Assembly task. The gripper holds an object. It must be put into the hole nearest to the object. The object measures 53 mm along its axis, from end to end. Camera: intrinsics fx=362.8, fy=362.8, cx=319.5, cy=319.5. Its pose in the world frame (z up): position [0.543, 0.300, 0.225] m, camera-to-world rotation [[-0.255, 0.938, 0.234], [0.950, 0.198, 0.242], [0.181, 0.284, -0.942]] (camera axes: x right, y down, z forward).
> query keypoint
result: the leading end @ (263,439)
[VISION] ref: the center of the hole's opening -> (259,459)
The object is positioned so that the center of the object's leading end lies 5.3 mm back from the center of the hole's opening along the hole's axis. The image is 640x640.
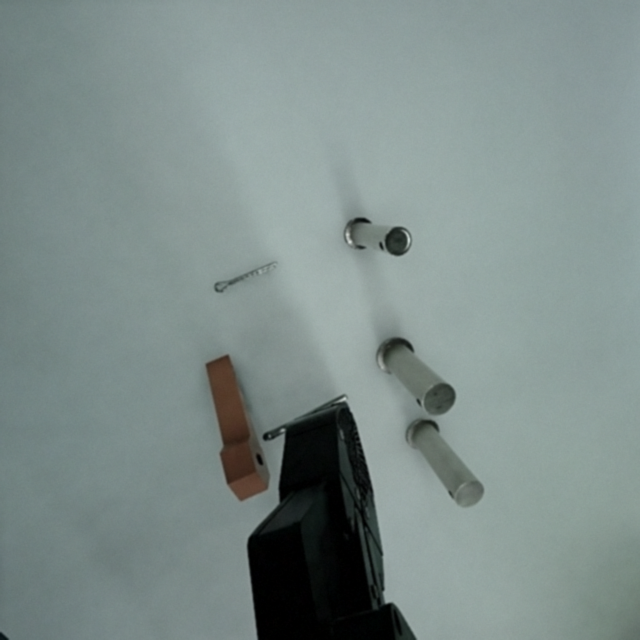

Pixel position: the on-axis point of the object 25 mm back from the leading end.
(302,419)
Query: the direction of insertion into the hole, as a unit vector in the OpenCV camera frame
[-0.92, 0.39, -0.06]
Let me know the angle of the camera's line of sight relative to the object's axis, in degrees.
78
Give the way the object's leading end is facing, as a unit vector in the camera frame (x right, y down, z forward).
[-0.90, 0.44, -0.07]
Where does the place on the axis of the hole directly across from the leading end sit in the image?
(268,455)
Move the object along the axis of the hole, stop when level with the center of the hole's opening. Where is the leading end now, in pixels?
(254,442)
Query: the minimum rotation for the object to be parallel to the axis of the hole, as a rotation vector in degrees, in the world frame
[1, 1, -3]
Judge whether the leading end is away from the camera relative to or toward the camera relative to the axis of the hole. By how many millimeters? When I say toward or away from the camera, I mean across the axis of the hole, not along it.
Hard to tell from this view: probably between 4.0 mm toward and 6.0 mm away. A closer look or another angle would help.
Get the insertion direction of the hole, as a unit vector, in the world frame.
[0.58, -0.81, 0.00]
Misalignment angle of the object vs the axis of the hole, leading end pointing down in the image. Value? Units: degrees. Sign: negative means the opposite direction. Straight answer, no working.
3
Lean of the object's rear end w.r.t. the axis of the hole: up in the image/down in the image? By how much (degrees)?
3° up
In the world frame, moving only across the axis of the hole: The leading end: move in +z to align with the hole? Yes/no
Yes
